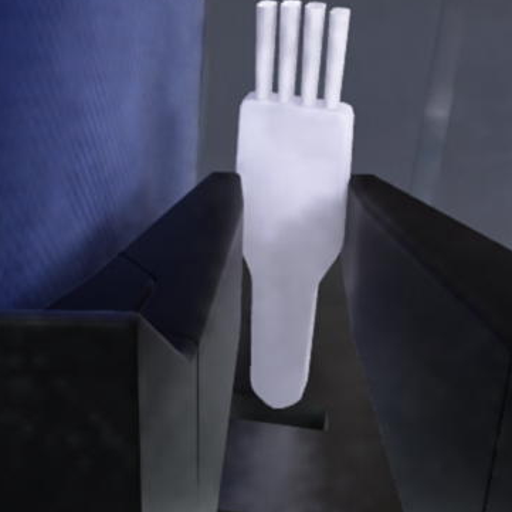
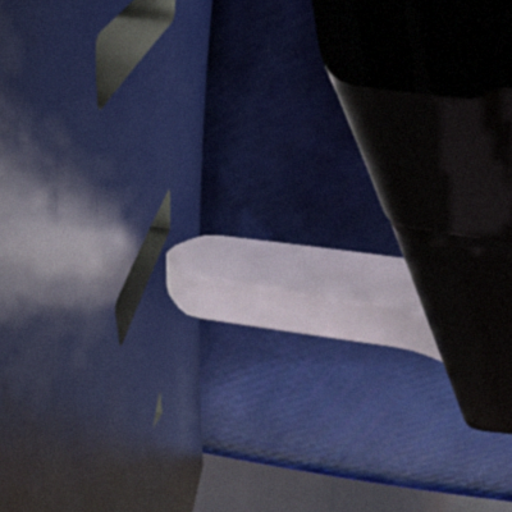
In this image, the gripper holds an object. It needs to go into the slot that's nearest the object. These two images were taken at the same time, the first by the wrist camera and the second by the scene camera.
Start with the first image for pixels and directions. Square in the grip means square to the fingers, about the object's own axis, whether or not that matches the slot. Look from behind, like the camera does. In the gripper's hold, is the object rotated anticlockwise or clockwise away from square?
It's rotated clockwise by 19 degrees.

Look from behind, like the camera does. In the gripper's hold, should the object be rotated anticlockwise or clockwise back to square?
It should be rotated anticlockwise by 19 degrees.

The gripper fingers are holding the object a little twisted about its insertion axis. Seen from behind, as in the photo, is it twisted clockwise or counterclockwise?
Clockwise

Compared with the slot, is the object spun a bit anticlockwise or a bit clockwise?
clockwise

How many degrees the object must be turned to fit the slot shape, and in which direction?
11° counterclockwise

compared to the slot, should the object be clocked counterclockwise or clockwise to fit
counterclockwise

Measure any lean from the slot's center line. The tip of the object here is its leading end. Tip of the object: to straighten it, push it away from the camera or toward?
Toward

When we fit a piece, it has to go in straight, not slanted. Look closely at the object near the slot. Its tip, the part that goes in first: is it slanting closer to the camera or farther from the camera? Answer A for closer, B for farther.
B
